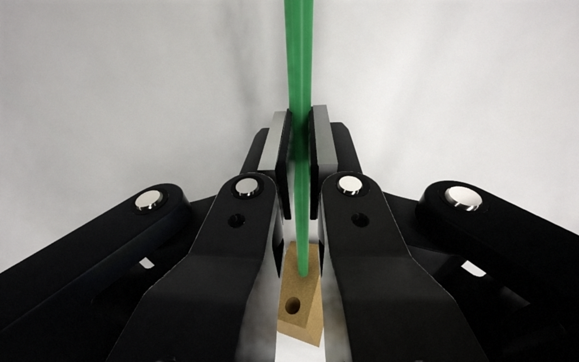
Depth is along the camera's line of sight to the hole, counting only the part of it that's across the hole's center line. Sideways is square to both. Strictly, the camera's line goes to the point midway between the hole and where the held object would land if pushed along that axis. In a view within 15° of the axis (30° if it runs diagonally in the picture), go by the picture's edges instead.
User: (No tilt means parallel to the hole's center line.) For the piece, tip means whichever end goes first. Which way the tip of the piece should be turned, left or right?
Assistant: It should be turned to the right.
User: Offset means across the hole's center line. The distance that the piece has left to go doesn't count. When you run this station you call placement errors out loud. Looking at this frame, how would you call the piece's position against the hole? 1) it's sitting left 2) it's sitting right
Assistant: 2
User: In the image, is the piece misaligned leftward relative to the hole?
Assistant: No
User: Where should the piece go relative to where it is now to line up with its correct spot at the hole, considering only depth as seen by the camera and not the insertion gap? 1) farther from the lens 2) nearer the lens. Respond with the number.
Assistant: 2
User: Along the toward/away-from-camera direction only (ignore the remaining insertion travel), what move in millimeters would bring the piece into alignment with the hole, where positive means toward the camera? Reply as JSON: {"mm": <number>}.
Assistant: {"mm": 14}
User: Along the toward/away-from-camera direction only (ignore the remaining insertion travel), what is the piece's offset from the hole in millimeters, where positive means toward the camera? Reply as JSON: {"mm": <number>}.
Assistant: {"mm": -14}
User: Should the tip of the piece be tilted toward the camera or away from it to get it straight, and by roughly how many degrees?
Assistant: Toward the camera, 13°
